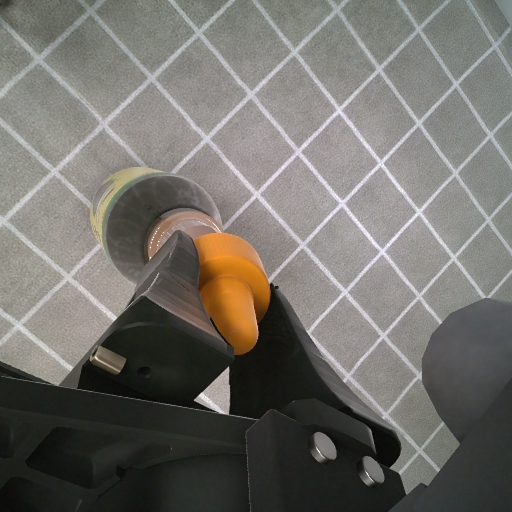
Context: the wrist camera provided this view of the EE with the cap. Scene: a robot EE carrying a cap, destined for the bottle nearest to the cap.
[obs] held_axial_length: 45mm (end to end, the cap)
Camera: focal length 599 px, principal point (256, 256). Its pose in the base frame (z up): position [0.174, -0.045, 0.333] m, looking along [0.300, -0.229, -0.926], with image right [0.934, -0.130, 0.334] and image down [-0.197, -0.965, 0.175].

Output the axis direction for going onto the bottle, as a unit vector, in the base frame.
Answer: [0.00, 0.00, -1.00]

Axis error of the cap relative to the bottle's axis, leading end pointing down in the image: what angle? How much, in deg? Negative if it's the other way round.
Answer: -12

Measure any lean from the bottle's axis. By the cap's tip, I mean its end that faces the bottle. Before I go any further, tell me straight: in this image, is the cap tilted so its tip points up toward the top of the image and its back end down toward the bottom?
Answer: Yes

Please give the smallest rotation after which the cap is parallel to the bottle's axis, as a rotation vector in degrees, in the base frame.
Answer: [-11, 9, 0]

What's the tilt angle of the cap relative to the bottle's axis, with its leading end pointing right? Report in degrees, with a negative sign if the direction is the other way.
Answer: 7

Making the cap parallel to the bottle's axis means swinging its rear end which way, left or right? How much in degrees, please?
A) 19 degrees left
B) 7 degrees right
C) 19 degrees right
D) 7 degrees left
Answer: B

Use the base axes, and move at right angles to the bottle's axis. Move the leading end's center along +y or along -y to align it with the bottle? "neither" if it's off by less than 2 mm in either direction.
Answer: +y

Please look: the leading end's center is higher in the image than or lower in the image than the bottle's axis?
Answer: Lower

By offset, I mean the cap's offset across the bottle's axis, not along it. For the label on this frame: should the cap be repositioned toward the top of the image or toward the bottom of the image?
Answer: Top

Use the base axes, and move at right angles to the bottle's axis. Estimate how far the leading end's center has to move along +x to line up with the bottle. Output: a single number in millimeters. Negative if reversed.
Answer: -1

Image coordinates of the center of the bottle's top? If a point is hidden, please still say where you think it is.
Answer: (191, 253)

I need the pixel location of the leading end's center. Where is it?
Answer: (216, 275)

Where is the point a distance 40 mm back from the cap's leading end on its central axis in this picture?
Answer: (237, 335)

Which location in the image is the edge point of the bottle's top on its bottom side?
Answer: (192, 286)

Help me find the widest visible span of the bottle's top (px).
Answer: 68 px

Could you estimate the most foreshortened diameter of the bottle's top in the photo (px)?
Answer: 64 px

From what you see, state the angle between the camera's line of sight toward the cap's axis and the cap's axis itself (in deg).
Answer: 26 degrees

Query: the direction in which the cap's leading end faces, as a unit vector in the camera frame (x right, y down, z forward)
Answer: [-0.21, -0.38, 0.90]

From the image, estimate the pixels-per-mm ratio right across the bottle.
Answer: 2.5

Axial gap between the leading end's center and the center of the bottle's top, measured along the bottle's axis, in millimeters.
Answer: 31 mm

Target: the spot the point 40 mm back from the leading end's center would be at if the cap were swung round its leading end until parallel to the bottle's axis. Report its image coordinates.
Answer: (255, 305)

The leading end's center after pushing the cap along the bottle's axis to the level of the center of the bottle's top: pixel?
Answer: (194, 258)
